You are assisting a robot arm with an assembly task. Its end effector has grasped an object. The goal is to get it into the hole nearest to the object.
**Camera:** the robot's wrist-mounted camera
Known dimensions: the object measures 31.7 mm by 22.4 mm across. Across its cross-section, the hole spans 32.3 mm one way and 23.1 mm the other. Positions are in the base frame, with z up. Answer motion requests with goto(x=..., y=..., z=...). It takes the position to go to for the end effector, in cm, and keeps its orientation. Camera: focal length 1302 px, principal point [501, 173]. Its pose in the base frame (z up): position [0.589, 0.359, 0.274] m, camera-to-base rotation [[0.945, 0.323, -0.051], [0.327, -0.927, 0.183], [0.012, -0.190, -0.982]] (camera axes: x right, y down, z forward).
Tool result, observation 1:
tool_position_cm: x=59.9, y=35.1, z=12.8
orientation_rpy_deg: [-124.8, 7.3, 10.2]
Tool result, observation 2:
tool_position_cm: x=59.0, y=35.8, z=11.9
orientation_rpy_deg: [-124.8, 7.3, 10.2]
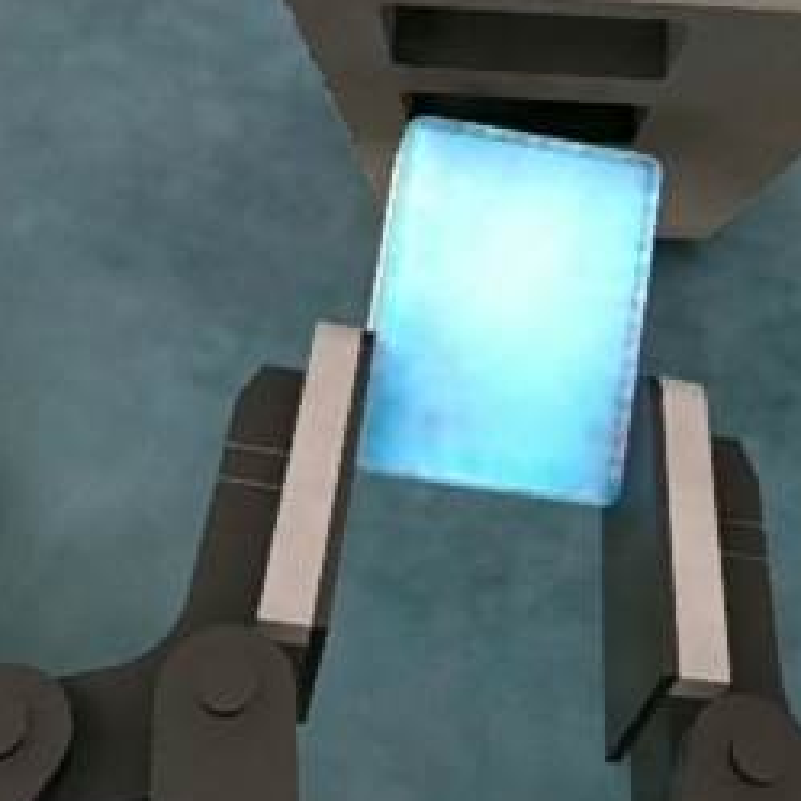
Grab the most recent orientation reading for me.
[-124.8, 7.3, 10.2]
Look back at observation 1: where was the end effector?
x=59.9, y=35.1, z=12.8
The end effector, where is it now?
x=59.0, y=35.8, z=11.9
